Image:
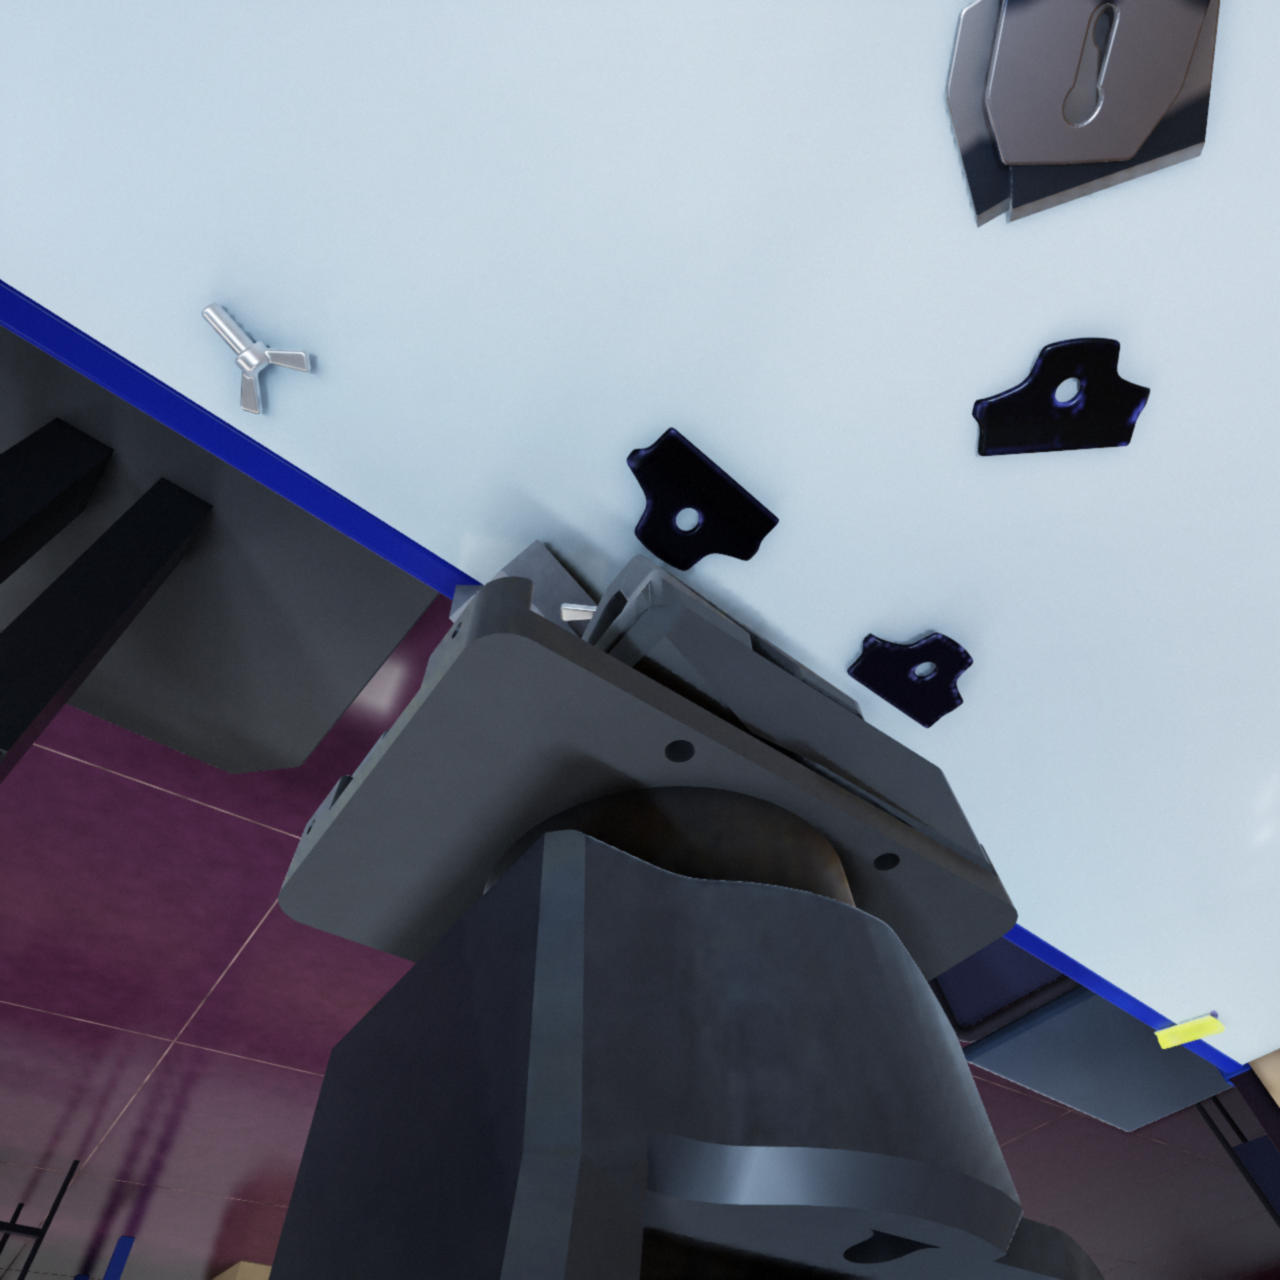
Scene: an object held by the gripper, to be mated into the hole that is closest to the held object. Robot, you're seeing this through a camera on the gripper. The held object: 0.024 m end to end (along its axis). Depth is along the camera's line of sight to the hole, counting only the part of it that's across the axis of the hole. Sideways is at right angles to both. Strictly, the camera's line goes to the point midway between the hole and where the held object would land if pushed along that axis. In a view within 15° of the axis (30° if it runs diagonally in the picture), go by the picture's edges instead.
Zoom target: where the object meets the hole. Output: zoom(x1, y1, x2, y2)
zoom(500, 540, 670, 710)
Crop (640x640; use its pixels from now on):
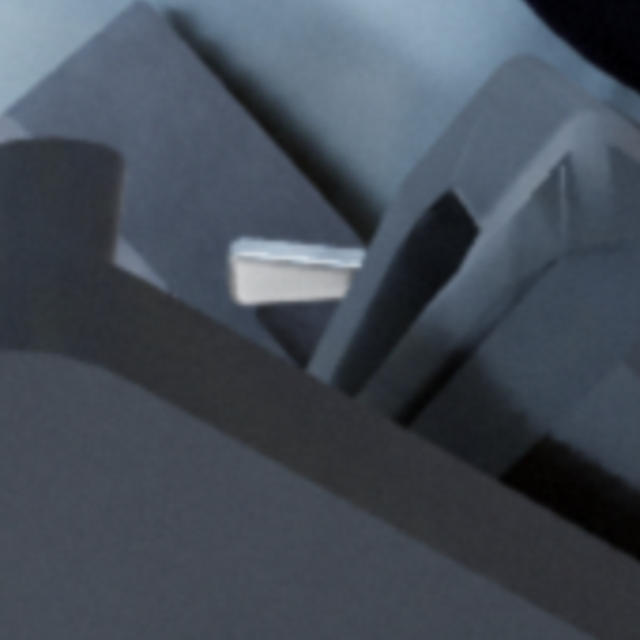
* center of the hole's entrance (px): (386, 404)
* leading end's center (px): (340, 366)
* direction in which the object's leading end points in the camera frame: [-0.60, 0.55, 0.58]
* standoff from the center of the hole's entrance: 2.8 mm
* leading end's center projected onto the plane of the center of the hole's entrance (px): (317, 383)
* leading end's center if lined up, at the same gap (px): (409, 388)

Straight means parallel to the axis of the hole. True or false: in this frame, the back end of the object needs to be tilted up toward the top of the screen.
False

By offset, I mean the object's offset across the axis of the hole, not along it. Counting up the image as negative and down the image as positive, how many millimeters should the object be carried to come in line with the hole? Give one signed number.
+4.2 mm

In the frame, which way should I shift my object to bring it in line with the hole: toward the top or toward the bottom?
bottom

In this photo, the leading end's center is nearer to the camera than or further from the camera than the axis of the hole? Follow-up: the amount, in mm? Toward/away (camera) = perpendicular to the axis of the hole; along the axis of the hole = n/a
4.9 mm nearer

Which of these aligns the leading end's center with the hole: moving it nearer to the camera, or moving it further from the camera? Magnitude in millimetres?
4.9 mm further
